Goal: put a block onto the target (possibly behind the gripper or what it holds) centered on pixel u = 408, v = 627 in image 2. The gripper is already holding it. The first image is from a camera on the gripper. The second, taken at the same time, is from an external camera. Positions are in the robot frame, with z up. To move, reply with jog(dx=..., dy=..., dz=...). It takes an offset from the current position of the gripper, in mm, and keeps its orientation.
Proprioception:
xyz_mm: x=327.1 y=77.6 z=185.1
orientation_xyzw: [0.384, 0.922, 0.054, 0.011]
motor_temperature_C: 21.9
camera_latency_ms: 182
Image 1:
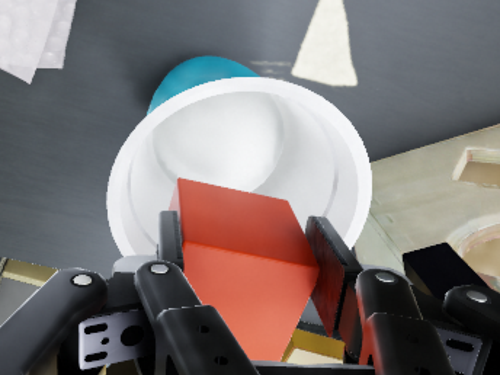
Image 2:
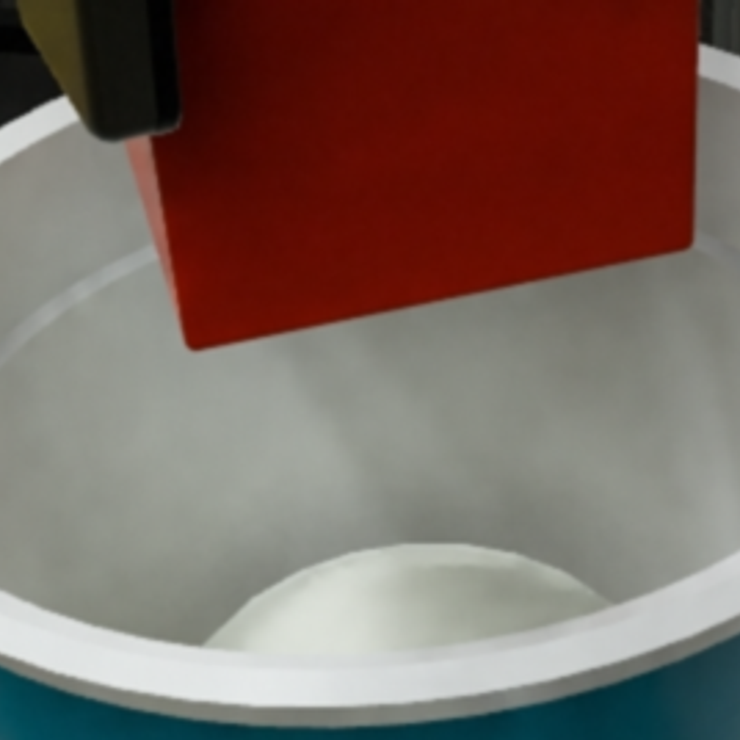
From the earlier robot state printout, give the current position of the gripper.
x=327.1 y=77.6 z=185.1
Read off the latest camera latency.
182 ms
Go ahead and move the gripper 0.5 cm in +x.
jog(dx=5.0, dy=0.0, dz=0.0)
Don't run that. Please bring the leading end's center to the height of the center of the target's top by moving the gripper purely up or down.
jog(dx=0.0, dy=0.0, dz=-41.3)
